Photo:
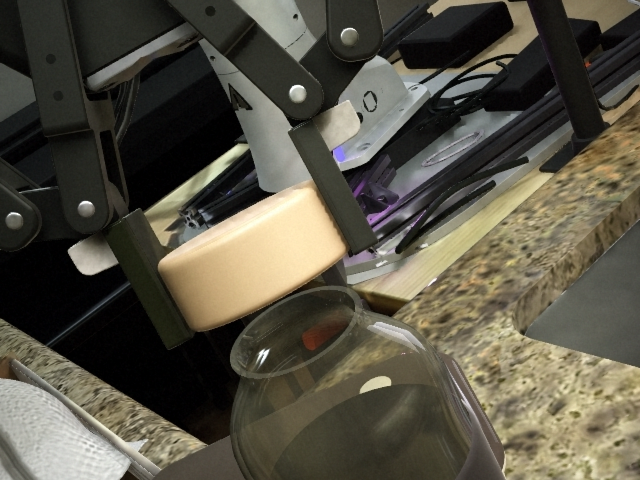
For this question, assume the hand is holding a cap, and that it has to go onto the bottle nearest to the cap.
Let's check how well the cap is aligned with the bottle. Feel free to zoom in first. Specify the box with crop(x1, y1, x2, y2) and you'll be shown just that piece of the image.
crop(140, 140, 450, 450)
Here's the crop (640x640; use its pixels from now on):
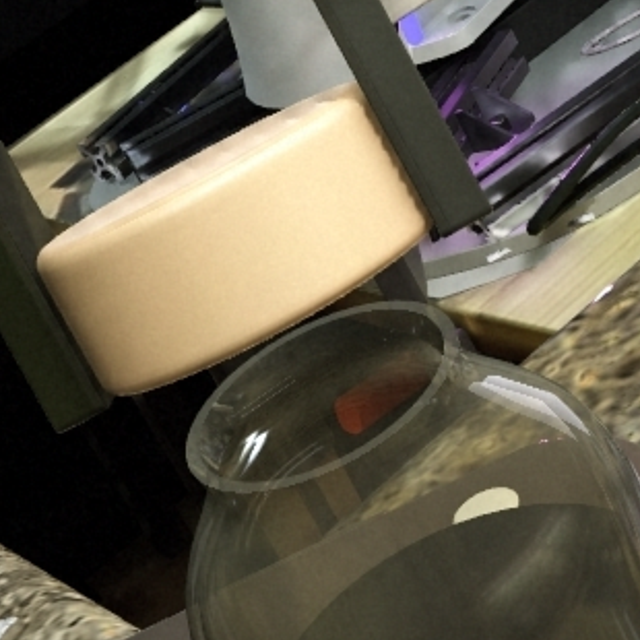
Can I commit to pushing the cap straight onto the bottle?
No. Swing the cap's back end 17 degrees toward the viewer, pivoting on its leading end. Move the cap 0.0026 m away from the viewer. Then slide it straight on.
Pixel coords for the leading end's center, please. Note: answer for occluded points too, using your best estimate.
[275, 304]
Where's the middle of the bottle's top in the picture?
[319, 391]
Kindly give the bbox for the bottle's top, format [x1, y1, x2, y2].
[186, 300, 455, 491]
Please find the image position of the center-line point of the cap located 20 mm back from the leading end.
[203, 172]
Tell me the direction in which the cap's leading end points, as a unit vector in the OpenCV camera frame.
[0.47, 0.87, 0.12]
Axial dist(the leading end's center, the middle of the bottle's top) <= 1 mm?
No
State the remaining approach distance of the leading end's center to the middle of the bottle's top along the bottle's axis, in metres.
0.0159 m
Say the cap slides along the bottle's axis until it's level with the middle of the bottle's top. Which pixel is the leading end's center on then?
[326, 397]
